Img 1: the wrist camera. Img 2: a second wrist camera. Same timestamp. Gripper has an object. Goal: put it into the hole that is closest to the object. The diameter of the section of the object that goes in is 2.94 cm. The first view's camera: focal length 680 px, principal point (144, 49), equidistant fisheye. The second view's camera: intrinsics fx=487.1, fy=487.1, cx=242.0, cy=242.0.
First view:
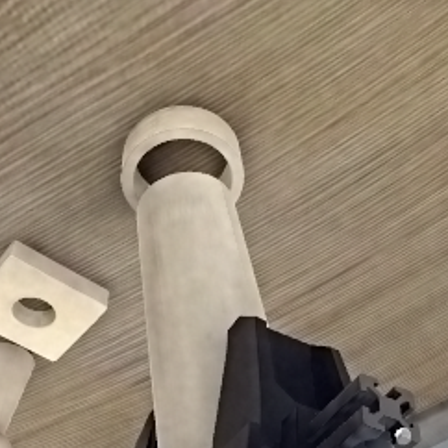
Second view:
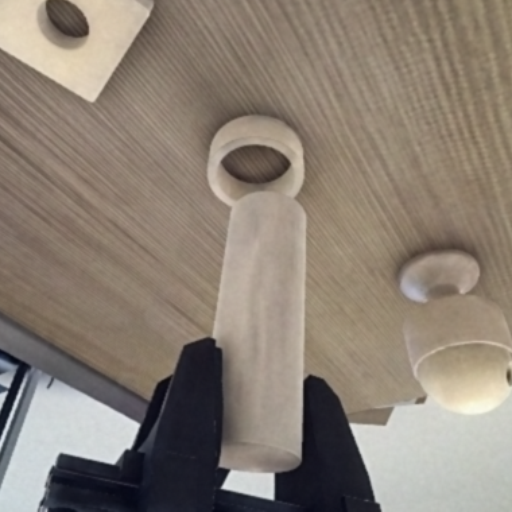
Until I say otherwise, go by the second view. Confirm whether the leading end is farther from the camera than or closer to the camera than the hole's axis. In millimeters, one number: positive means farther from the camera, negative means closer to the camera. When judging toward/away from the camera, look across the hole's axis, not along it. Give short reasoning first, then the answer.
The second view: leading end at (268, 216), hole at (255, 177)
The first view: leading end at (185, 209), hole at (182, 181)
Let g be the gap along the axis, d the offset away from the second view's camera, and s the offset to the right in the second view
s ≈ 5.7 mm
In the second view it looks 14.8 mm out along the axis: 0.63 g + 0.77 d - 0.02 s = 14.8
In the first view it looks 0.4 mm across the axis (right is positive): 1.0 d + 0.01 s = 0.4
Solving: g = 23.3 mm, d = 0.3 mm
=> +0.3

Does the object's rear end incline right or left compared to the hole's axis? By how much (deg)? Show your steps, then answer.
Leading end at (268, 216)
50 mm back along its center line: (258, 330)
If it were straight, that would be at (266, 324)
The difference has a component of 7.7 px left
At about 3.09 px/mm, that's 7.7 / 3.09 = 2.5 mm
Its rear end leans asin(2.5 / 50) = 3° that way, so its leading end points right
=> left, 3 degrees

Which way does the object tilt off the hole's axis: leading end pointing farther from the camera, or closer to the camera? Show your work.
Leading end at (268, 216)
50 mm back along its center line: (258, 330)
If it were straight, that would be at (266, 324)
The difference has a component of 7.5 px farther from the camera
At about 1.72 px/mm, that's 7.5 / 1.72 = 4.4 mm
Its rear end leans asin(4.4 / 50) = 5° that way, so its leading end points closer to the camera
=> closer

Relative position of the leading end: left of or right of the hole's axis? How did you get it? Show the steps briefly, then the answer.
Leading end at (268, 216), hole at (255, 177)
Gap along the axis ≈ 23.2 mm
Pushed straight in, it lands at (268, 178)
Its miss has a component of 13.4 px right
Scale that way ≈ 2.37 px/mm
Offset = 13.4 / 2.37 = 5.7 mm
=> right
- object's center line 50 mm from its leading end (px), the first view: (208, 337)
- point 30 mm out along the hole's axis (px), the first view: (185, 238)
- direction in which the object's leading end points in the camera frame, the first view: [-0.07, -0.44, 0.90]
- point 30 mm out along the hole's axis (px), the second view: (253, 227)
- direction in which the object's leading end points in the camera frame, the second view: [0.09, -0.78, 0.61]
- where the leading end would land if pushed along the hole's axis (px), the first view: (183, 167)
